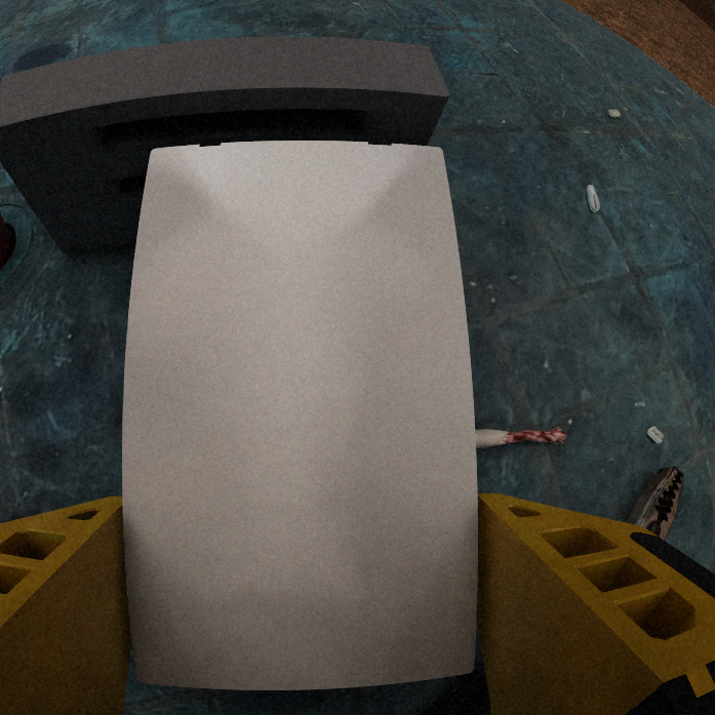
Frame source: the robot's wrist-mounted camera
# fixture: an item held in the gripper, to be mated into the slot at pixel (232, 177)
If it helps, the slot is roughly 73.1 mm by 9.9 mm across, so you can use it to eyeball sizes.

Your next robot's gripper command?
Swing the item's tail end 4 degrees right and 4 degrees closer to the camera, pivoting on its leading end. Turn it 5 degrees clockwise, as seen from its tail end. Move the item 17.5 mm left and 25.2 mm farther from the camera. Then guide it straight in.
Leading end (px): (295, 148)
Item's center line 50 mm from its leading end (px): (297, 342)
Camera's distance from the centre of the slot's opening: 14.6 cm
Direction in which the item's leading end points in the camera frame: [-0.03, -0.99, 0.17]
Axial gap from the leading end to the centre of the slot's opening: 12.7 mm
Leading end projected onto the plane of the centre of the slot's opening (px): (291, 114)
